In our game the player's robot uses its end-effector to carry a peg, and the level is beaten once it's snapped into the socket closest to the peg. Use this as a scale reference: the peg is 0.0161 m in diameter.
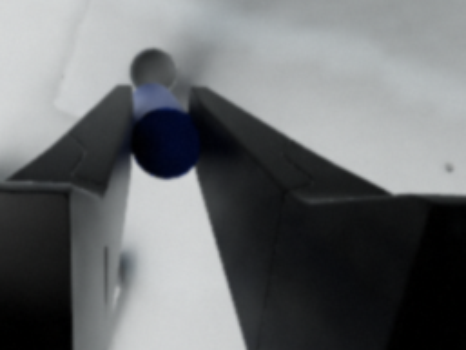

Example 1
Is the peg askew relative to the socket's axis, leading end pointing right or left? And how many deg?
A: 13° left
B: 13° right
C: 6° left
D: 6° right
C
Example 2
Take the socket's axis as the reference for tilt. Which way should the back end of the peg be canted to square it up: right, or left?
It should be canted left.
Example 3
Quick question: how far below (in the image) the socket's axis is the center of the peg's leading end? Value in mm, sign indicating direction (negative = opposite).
11.7
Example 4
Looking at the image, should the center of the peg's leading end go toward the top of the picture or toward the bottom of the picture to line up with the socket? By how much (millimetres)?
up, 11.7 mm
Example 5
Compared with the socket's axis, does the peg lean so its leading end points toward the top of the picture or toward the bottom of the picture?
up
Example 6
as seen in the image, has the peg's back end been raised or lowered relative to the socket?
it's been lowered.
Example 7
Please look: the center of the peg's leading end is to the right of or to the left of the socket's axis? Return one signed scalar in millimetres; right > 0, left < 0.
-0.6
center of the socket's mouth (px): x=153, y=72
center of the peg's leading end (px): x=152, y=106
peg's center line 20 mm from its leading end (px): x=156, y=117
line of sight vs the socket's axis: 3°
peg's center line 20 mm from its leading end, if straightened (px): x=149, y=114
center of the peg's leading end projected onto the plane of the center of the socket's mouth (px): x=152, y=105
